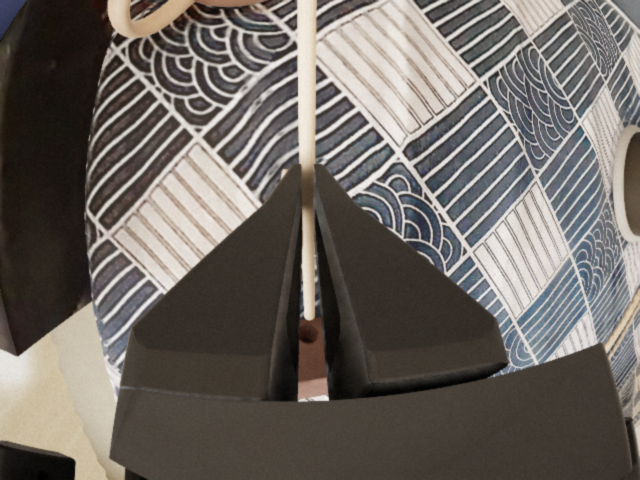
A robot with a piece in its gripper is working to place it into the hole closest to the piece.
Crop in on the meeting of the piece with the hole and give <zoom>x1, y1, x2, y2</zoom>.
<zoom>270, 290, 370, 390</zoom>
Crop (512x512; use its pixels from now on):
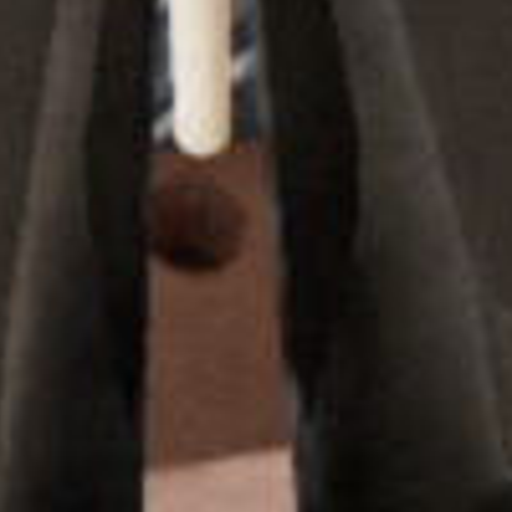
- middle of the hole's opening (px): (192,224)
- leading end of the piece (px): (202,136)
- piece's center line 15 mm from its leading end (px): (200,36)
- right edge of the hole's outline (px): (249,238)
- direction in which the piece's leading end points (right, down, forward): [-0.01, 0.78, 0.62]
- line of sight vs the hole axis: 34 degrees
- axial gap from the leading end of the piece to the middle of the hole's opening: 4.6 mm
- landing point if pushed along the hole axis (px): (195,164)
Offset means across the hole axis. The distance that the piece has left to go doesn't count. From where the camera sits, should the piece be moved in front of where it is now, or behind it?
in front
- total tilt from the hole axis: 9 degrees
